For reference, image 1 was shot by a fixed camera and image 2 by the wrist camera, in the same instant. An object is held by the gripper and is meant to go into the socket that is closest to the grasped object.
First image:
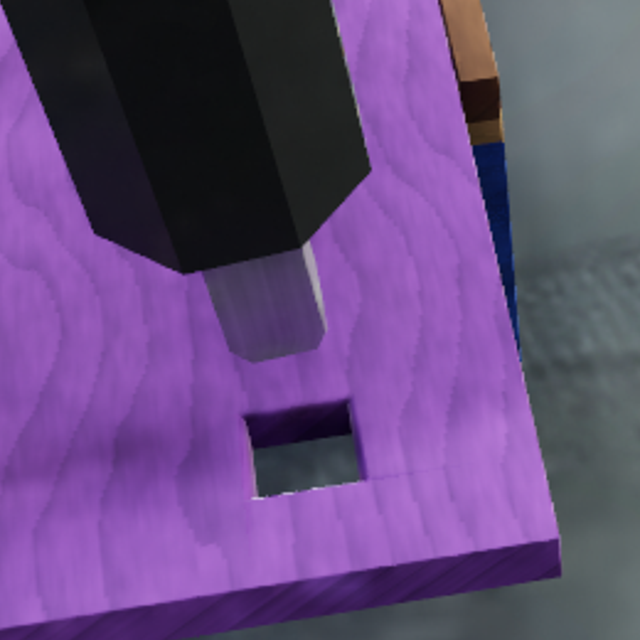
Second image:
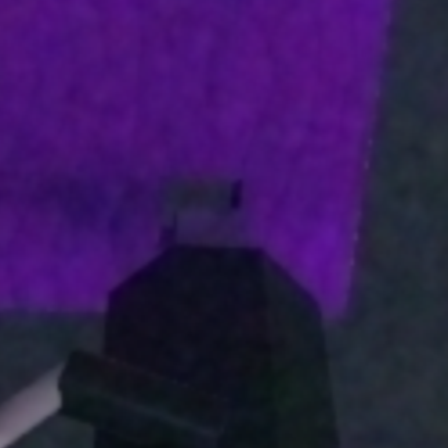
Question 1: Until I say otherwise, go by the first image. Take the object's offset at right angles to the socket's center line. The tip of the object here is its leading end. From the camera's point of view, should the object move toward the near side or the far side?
Toward the near side.
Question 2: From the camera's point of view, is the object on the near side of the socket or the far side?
The far side.
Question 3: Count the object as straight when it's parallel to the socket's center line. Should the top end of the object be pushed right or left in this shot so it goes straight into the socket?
Right.
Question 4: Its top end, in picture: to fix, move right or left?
right
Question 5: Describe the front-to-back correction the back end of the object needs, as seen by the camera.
Leaning away from the camera
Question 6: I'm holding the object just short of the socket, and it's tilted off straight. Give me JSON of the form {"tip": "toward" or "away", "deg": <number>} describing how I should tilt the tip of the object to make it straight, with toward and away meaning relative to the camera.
{"tip": "toward", "deg": 3}
